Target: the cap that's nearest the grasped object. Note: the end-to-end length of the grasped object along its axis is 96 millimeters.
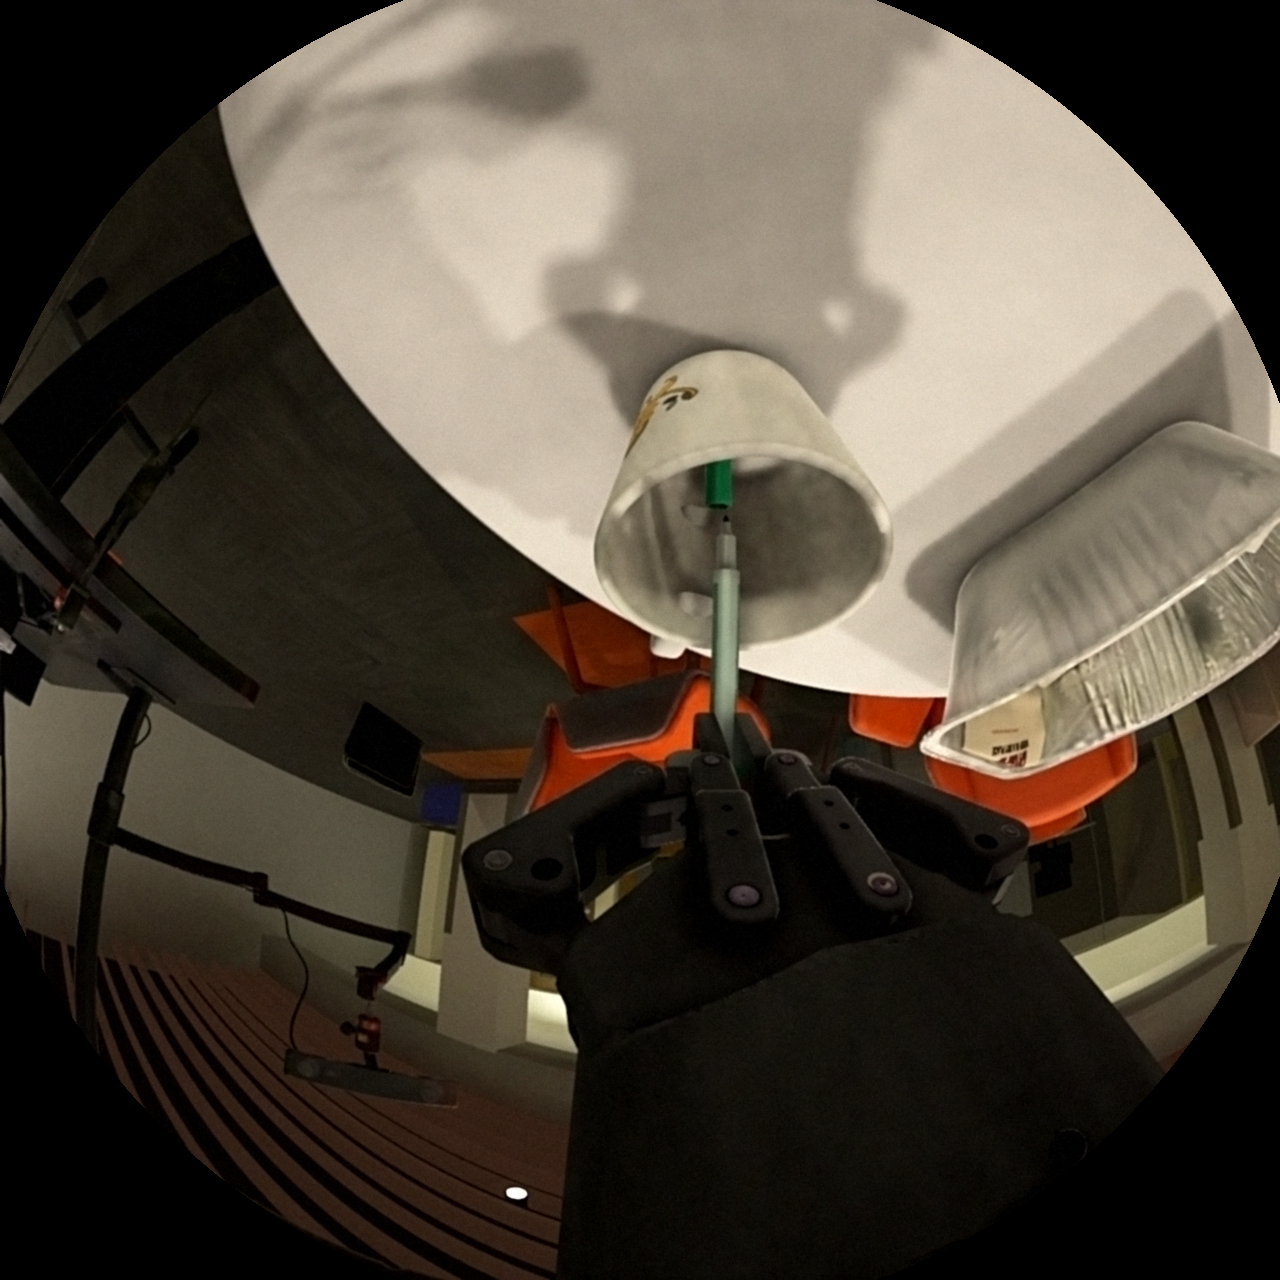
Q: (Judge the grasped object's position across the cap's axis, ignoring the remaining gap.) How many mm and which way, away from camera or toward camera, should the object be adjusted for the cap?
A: 2.6 mm away from the camera.

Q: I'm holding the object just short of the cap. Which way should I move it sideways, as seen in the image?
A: Left.
